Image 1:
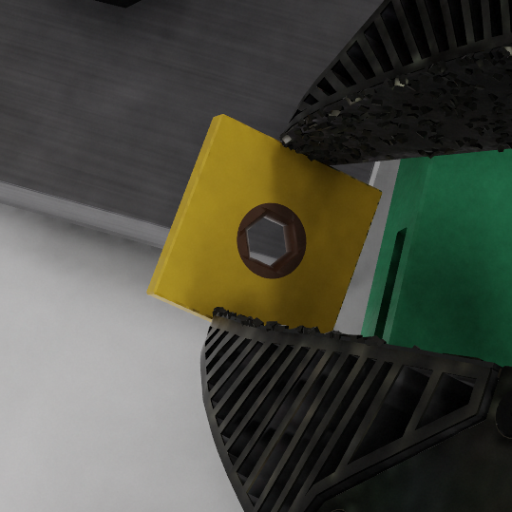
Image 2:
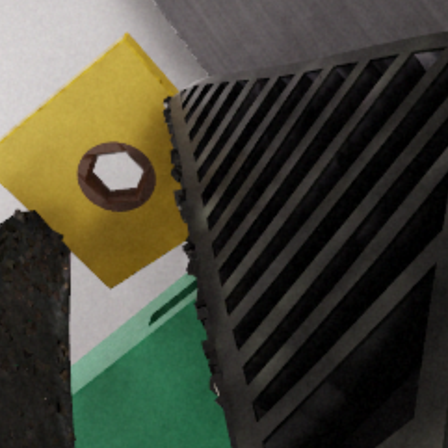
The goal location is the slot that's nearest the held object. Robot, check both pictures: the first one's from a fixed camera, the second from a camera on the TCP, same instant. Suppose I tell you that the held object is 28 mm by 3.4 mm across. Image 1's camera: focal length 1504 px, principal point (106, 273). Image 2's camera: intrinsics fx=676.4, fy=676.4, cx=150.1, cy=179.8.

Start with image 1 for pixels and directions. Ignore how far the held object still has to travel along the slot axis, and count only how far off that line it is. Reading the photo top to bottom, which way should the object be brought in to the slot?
Toward the bottom
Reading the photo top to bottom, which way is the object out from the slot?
Toward the top
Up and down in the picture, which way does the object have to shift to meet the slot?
Down
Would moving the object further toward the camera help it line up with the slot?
No
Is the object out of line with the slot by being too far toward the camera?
Yes
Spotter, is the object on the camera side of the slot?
Yes
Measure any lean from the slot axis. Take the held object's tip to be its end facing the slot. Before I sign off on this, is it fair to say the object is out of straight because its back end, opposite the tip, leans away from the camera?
No
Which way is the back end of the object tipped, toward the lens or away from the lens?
Toward the lens
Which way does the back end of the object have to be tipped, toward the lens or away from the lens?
Away from the lens
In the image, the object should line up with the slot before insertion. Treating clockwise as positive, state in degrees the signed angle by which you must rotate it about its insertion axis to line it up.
-6°
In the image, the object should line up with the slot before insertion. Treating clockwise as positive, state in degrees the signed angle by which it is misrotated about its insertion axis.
+6°
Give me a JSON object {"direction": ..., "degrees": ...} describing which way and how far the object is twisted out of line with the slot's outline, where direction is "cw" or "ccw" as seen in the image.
{"direction": "cw", "degrees": 6}
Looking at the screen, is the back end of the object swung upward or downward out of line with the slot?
upward
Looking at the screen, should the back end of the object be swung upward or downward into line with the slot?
downward
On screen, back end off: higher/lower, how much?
Higher, 7°
